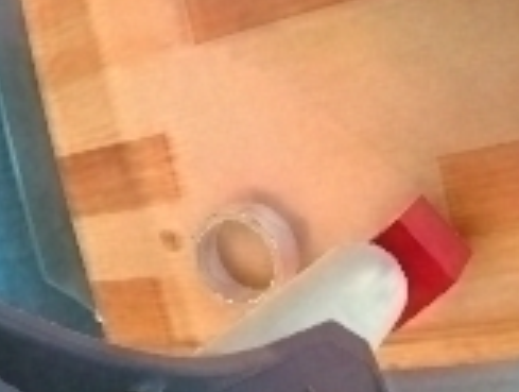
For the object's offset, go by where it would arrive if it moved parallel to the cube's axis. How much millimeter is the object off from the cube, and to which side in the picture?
5 mm to the left

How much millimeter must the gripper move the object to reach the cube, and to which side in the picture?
5 mm to the right

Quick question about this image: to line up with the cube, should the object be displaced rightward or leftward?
It should be displaced rightward.

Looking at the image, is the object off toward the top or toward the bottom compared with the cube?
It's off toward the top of the image.

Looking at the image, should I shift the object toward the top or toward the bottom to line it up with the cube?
Shift it toward the bottom of the image.

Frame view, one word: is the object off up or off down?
up

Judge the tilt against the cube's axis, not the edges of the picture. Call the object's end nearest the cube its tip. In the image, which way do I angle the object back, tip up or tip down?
Tip up

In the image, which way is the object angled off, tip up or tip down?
Tip down

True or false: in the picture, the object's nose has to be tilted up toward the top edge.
True
